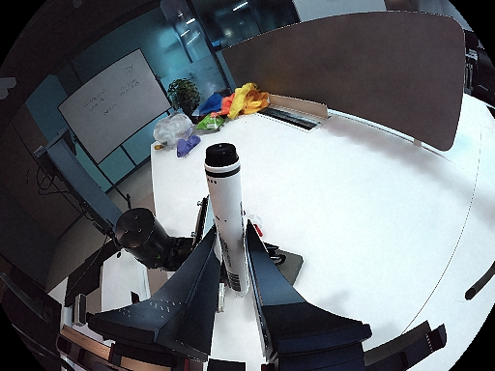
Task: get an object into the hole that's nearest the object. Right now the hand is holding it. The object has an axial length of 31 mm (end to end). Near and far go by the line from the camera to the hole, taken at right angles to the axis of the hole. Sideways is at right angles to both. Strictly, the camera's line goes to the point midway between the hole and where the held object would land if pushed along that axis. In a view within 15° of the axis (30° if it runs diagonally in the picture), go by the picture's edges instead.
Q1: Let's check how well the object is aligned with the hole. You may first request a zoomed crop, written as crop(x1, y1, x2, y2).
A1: crop(220, 190, 320, 290)
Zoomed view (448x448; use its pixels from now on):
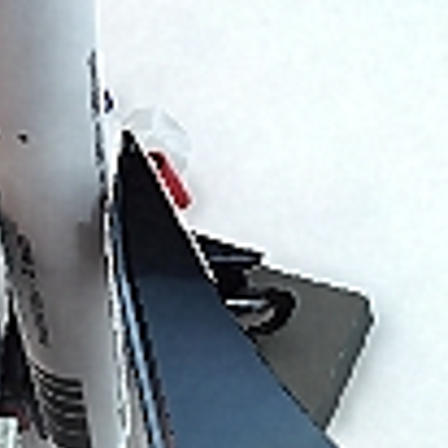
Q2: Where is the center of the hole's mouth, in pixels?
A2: (269,310)
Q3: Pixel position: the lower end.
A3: (248,316)
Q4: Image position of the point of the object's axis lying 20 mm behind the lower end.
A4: (234,294)
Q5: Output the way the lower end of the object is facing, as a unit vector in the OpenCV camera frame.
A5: [0.35, 0.69, 0.63]
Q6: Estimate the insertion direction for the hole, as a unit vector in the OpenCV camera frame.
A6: [0.35, 0.69, 0.63]
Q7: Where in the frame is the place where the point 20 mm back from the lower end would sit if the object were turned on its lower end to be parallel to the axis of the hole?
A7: (234,294)
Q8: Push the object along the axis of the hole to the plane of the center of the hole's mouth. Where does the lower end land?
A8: (252,323)
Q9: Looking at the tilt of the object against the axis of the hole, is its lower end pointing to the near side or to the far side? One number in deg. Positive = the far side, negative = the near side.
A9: 0
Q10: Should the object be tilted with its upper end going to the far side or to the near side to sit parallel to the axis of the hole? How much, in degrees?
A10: 0 degrees
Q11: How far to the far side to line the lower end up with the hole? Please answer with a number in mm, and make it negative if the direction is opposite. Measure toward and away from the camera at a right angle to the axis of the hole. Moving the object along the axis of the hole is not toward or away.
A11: 1
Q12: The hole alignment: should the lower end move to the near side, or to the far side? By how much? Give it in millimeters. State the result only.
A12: Far side, 1 mm
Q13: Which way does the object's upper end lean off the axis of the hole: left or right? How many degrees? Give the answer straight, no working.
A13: 0 degrees
